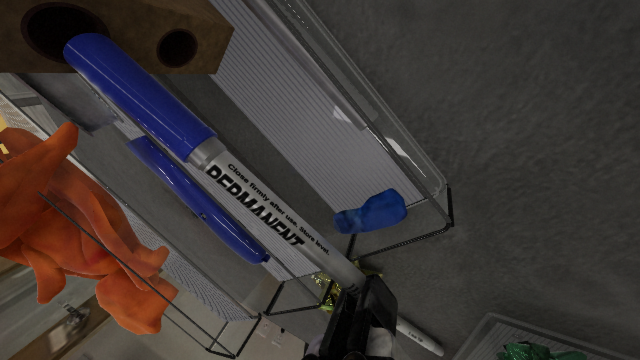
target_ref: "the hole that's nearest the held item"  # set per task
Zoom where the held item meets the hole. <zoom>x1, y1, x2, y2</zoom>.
<zoom>0, 0, 280, 280</zoom>
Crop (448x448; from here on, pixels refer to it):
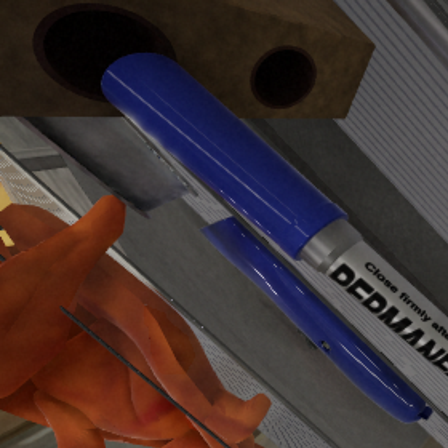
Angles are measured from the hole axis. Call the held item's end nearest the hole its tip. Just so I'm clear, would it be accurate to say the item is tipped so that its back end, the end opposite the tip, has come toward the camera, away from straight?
No
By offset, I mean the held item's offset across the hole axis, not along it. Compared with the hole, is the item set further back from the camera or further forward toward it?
Further back
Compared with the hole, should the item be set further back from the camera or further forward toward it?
Further forward
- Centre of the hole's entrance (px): (114, 58)
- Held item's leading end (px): (144, 82)
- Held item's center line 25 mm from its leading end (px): (246, 170)
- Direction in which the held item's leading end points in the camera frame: [-0.68, -0.69, -0.26]
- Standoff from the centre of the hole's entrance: 4.7 mm
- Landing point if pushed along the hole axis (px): (126, 65)
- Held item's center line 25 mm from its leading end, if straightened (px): (234, 166)
